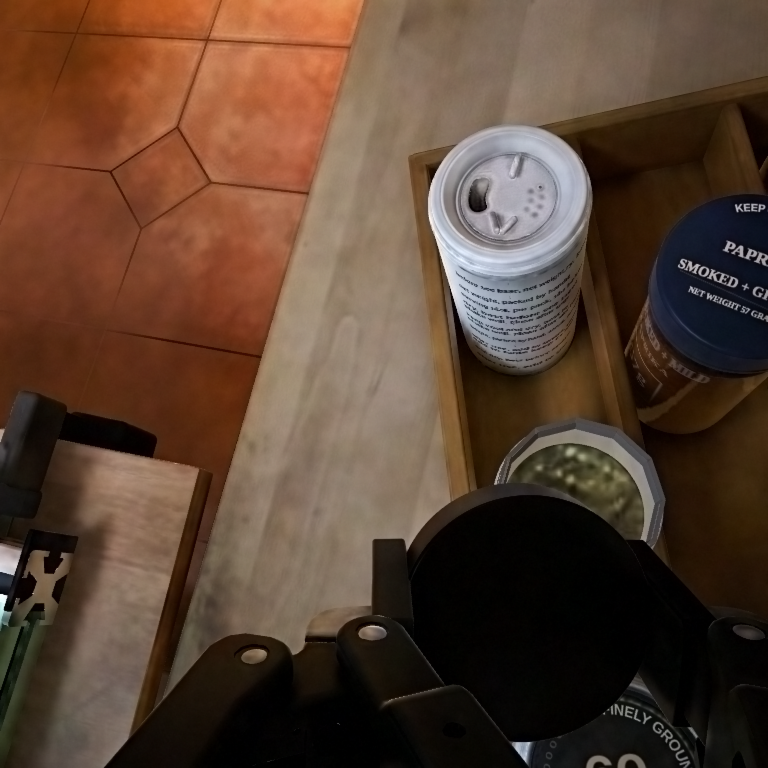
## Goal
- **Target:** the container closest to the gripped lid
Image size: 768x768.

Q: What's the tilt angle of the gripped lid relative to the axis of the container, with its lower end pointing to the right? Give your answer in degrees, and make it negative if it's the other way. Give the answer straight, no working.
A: -13
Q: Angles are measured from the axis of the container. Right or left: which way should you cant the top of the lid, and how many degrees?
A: Left, 13 degrees
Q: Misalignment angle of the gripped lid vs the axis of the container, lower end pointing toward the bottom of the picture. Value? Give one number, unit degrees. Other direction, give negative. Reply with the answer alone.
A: -20
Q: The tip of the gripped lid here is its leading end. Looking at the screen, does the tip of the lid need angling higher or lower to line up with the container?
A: Lower
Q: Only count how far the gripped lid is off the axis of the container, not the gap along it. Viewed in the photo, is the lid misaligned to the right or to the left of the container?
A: Left
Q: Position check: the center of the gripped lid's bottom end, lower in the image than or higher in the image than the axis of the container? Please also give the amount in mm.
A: 25.8 mm lower
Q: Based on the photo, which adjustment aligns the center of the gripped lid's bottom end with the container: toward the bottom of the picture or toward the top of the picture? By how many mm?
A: 25.8 mm up
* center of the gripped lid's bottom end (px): (512, 598)
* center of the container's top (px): (578, 497)
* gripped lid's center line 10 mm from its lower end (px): (524, 616)
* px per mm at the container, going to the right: 3.8
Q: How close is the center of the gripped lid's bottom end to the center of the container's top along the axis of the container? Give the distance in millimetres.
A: Unclear from nearly end-on: probably 23 to 44 mm. A side view would settle it.
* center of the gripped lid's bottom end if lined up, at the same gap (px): (587, 476)
